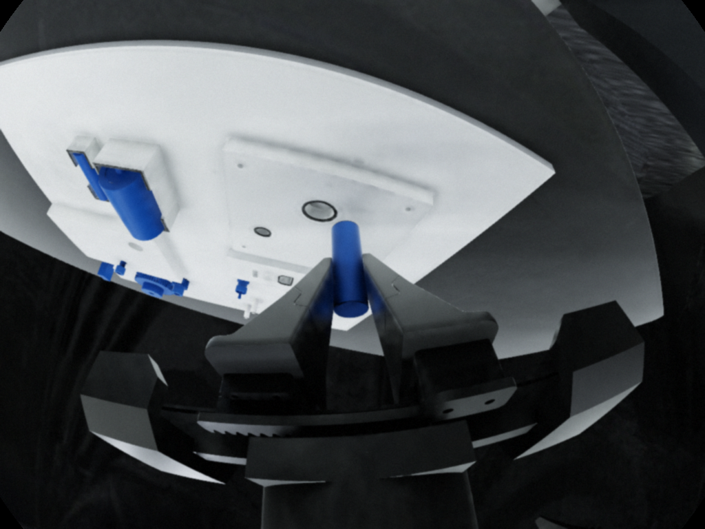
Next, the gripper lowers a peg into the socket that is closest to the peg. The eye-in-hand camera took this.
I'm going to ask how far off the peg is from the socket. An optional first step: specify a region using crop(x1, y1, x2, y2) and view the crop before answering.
crop(250, 160, 440, 350)
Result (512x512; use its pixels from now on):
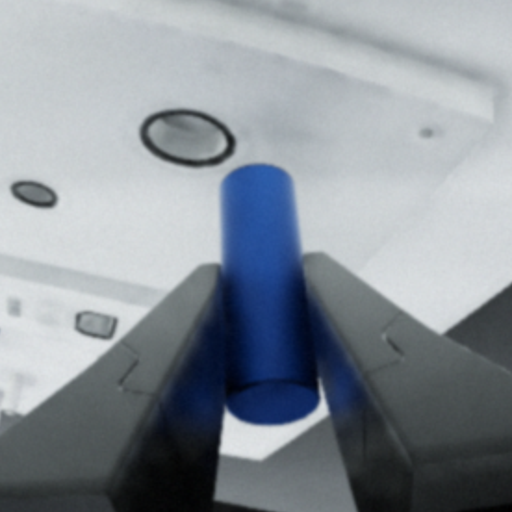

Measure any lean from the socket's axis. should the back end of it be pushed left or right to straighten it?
left

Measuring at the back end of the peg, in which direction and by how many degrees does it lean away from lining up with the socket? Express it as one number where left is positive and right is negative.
-8°

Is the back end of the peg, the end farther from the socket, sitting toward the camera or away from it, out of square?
Toward the camera

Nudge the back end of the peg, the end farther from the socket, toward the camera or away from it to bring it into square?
Away from it
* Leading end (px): [257, 189]
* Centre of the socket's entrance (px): [187, 139]
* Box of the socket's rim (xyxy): [147, 114, 226, 162]
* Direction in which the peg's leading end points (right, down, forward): [-0.07, -0.79, 0.61]
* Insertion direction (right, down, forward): [0.10, -0.89, 0.44]
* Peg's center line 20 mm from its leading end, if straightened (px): [245, 278]
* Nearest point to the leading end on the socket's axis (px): [178, 182]
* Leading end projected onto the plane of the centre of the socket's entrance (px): [262, 146]
